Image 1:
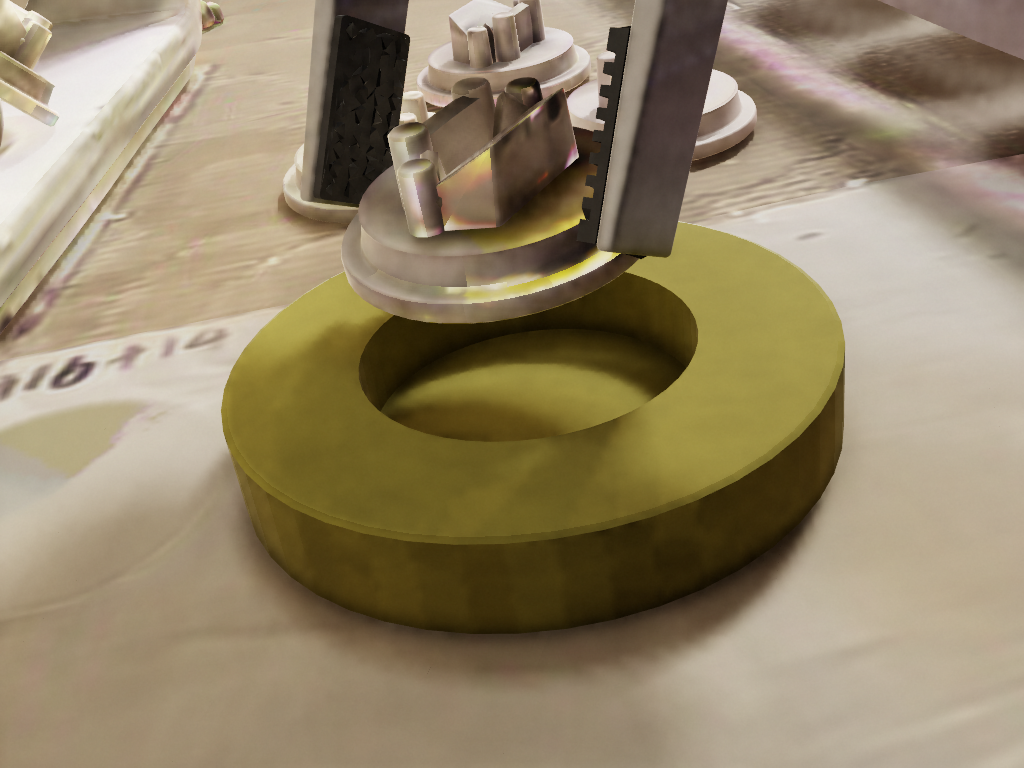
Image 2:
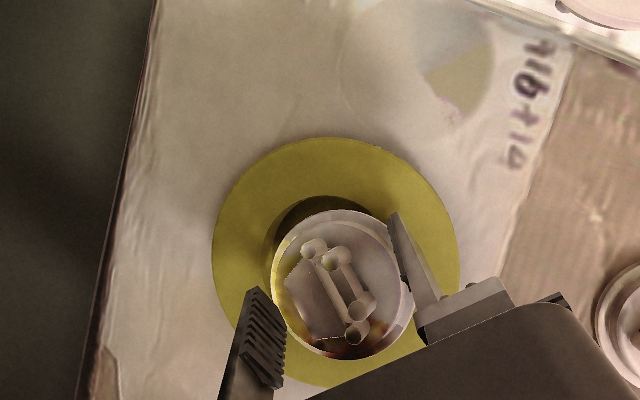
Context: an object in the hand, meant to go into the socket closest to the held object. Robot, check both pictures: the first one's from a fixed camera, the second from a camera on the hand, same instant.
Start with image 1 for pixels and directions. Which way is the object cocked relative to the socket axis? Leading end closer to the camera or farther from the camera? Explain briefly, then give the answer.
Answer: If it were straight, the object would be seen about 65° from end-on
It's seen about 62° from end-on
Its back end leans 65 - 62 = 3° closer to the camera, so its leading end points farther from the camera
=> Farther
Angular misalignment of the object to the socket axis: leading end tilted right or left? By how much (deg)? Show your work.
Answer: Leading end at (502, 235)
20 mm back along its center line: (484, 149)
If it were straight, that would be at (488, 145)
The difference has a component of 5.2 px left
At about 4.97 px/mm, that's 5.2 / 4.97 = 1.0 mm
Its back end leans asin(1.0 / 20) = 3° that way, so its leading end points right
=> 3° right
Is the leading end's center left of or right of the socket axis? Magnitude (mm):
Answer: 1.8 mm left
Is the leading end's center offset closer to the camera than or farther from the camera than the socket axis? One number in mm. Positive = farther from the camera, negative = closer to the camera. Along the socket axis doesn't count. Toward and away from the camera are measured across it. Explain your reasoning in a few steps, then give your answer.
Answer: Image 1: leading end at (502, 235), socket at (526, 343)
Image 2: leading end at (342, 283), socket at (326, 265)
Let g be the gap along the axis, d the offset away from image 1's camera, and s the offset to the right in image 1
s ≈ -1.8 mm
In image 1 it looks 23.2 mm out along the axis: 0.87 g + 0.5 d = 23.2
In image 2 it looks 10.7 mm across the axis (down is positive): 0.91 d + 0.4 s = 10.7
Solving: g = 19.5 mm, d = 12.5 mm
=> 12.5
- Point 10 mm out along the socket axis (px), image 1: (520, 301)
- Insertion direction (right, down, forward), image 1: [0.13, 0.84, 0.52]
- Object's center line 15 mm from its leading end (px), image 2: (333, 290)
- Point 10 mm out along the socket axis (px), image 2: (321, 270)
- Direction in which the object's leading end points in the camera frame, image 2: [0.29, -0.01, 0.96]
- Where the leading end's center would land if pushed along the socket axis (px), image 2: (350, 273)
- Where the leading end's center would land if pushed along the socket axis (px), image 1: (514, 316)
